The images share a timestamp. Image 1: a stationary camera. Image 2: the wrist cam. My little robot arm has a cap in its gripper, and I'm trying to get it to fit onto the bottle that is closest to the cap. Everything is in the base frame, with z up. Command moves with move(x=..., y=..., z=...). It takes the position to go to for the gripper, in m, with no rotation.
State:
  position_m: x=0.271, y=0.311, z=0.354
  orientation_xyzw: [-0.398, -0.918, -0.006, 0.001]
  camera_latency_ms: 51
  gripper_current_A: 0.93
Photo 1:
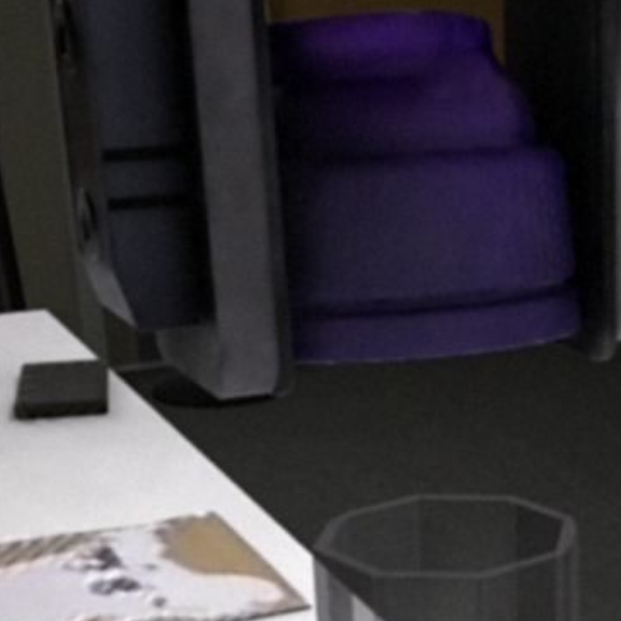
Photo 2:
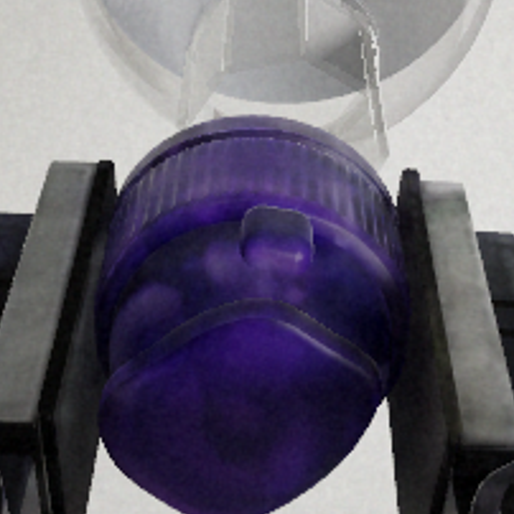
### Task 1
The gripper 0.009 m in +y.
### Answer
move(x=0.271, y=0.320, z=0.354)
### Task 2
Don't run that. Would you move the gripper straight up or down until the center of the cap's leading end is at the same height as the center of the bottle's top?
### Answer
move(x=0.271, y=0.311, z=0.335)
